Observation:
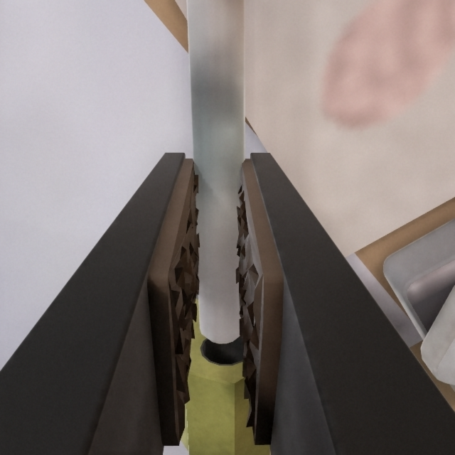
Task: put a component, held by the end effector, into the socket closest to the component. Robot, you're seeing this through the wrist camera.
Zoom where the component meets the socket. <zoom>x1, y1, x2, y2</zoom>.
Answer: <zoom>110, 210, 320, 420</zoom>
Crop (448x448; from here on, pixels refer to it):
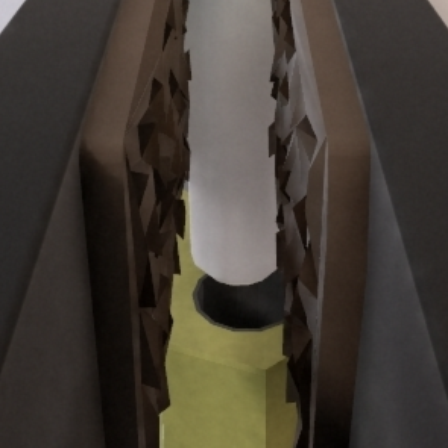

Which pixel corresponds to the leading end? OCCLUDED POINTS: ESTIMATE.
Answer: (240, 268)

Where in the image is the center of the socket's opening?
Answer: (247, 294)

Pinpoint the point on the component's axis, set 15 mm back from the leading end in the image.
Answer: (237, 139)

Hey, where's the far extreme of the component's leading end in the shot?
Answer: (239, 245)

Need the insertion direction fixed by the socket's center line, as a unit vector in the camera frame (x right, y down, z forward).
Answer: [0.01, 0.93, 0.37]

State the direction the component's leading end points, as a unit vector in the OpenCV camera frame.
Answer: [0.01, 0.96, 0.29]

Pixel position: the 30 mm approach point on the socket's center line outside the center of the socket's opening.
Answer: (245, 36)

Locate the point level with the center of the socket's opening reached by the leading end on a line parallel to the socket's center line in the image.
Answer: (240, 294)

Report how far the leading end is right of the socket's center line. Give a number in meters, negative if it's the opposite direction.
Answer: -0.001

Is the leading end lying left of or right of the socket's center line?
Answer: left

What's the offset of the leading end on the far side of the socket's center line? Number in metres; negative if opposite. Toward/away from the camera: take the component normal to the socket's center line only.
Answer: 0.000

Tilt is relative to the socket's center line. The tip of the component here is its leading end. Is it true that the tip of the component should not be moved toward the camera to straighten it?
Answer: Yes

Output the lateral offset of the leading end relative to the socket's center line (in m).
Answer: 0.001
